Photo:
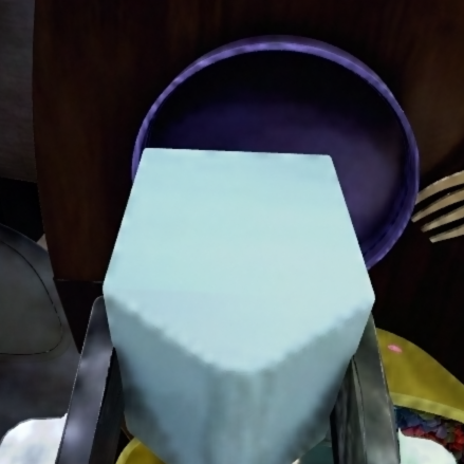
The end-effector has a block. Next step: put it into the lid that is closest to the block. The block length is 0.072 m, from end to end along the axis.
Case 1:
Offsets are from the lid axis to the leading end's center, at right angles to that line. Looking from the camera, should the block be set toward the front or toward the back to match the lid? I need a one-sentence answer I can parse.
It should be set toward the front.
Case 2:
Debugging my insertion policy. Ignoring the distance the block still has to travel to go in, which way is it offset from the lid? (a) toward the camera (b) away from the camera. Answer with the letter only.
b
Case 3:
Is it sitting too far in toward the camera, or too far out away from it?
Too far out away from it
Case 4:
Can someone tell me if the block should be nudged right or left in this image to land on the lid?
It should be nudged right.
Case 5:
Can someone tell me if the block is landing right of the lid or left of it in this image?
It's landing left of it.
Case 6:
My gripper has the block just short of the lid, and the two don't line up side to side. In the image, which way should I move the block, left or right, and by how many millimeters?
Right, 10 mm
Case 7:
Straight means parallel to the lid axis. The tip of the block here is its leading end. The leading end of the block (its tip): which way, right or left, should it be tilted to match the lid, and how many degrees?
Right, 7°
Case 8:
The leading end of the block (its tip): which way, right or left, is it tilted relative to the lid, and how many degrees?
Left, 7°
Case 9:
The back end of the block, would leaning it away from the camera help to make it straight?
No
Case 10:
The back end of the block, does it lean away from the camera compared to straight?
Yes
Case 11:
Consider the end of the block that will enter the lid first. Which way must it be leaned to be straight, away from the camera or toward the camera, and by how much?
Away from the camera, 3°
